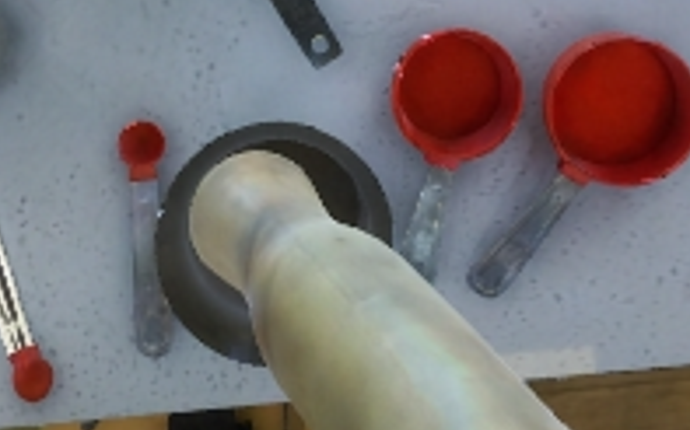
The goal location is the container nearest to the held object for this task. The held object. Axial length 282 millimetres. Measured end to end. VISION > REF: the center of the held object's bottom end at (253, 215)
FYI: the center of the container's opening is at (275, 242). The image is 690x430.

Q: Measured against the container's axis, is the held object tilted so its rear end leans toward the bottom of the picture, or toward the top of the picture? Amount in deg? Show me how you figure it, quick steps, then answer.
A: Leading end at (253, 215)
50 mm back along its center line: (290, 259)
If it were straight, that would be at (245, 229)
The difference has a component of 31.3 px toward the bottom of the picture
At about 3.76 px/mm, that's 31.3 / 3.76 = 8.3 mm
Its rear end leans asin(8.3 / 50) = 10° that way, so its leading end points toward the top of the picture
Answer: Down, 10°
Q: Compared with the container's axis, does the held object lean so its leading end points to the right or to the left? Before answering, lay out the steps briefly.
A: Leading end at (253, 215)
50 mm back along its center line: (290, 259)
If it were straight, that would be at (245, 229)
The difference has a component of 45.1 px to the right
At about 3.68 px/mm, that's 45.1 / 3.68 = 12.3 mm
Its rear end leans asin(12.3 / 50) = 14° that way, so its leading end points to the left
Answer: Left
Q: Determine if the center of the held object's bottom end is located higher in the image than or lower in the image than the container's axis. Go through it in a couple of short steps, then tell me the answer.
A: Leading end at (253, 215), container at (275, 242)
Gap along the axis ≈ 9.3 mm
Pushed straight in, it lands at (254, 213)
Its miss has a component of 29.4 px toward the top of the picture
Scale that way ≈ 3.06 px/mm
Offset = 29.4 / 3.06 = 9.6 mm
Answer: Higher
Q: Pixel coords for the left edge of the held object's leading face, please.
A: (188, 219)
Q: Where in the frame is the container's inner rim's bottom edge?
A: (274, 365)
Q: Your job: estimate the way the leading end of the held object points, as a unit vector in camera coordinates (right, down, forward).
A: [-0.29, -0.02, 0.96]
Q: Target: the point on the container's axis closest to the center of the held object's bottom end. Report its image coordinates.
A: (275, 245)
